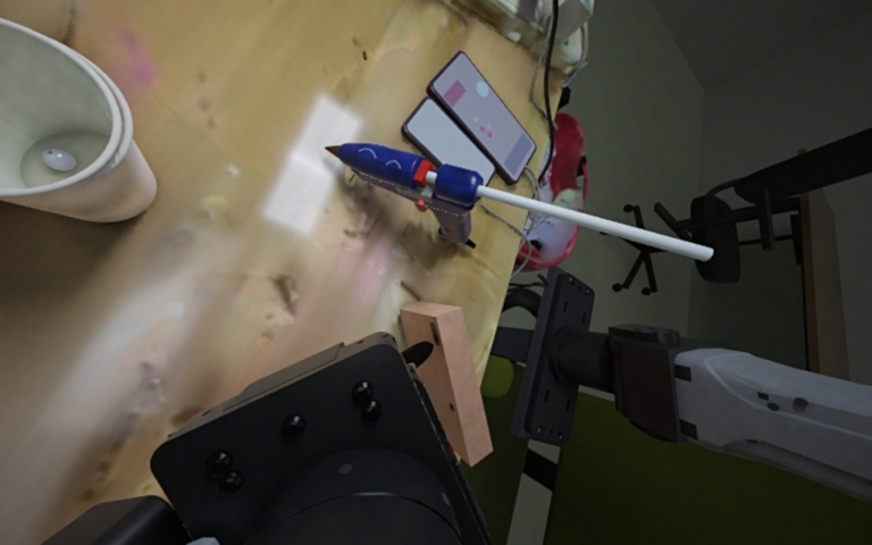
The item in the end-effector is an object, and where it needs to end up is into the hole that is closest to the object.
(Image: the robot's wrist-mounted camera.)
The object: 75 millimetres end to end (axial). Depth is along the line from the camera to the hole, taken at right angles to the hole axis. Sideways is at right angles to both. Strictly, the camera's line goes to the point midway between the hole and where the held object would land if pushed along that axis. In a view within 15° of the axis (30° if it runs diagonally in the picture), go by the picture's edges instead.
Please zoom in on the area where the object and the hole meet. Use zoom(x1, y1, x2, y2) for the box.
zoom(370, 270, 490, 390)
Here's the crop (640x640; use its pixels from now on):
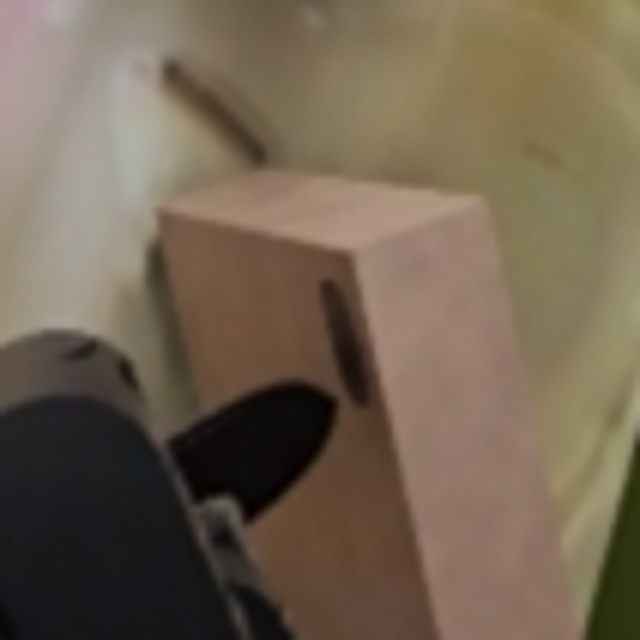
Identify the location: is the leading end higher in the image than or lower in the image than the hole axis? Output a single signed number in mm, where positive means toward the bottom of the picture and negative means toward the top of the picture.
+5.9
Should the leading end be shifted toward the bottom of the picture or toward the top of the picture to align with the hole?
up
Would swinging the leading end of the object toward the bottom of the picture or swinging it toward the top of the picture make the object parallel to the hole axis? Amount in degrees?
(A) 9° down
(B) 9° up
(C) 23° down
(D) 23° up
A
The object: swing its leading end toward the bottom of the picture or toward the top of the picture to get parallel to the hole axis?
down
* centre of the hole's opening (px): (344, 343)
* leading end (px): (328, 398)
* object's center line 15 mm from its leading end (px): (241, 457)
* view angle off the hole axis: 64°
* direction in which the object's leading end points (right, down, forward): [0.76, -0.37, 0.53]
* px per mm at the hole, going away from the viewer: 3.1
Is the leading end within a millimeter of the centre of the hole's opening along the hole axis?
no
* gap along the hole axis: 4.7 mm
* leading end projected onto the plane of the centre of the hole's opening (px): (356, 386)
